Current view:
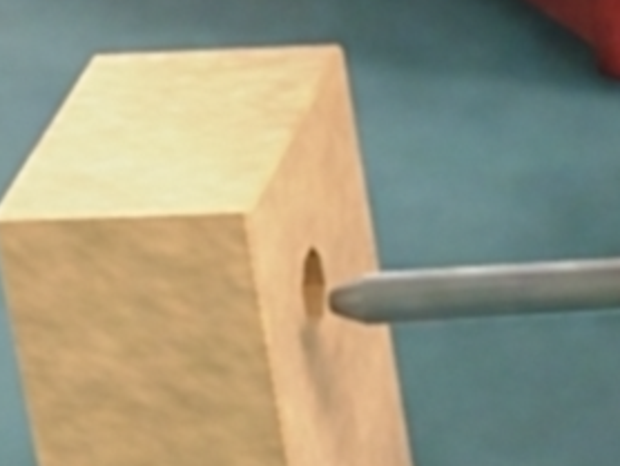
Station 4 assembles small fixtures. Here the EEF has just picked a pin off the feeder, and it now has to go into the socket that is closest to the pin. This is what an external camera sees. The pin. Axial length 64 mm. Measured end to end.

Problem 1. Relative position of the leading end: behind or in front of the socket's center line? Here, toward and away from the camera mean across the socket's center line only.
In front

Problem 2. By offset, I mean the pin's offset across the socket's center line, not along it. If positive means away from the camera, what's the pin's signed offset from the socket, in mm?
-8.4 mm
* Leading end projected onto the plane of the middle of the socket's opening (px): [291, 303]
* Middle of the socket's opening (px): [313, 288]
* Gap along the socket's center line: 4.1 mm
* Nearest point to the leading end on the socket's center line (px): [351, 287]
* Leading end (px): [329, 302]
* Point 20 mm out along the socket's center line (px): [497, 282]
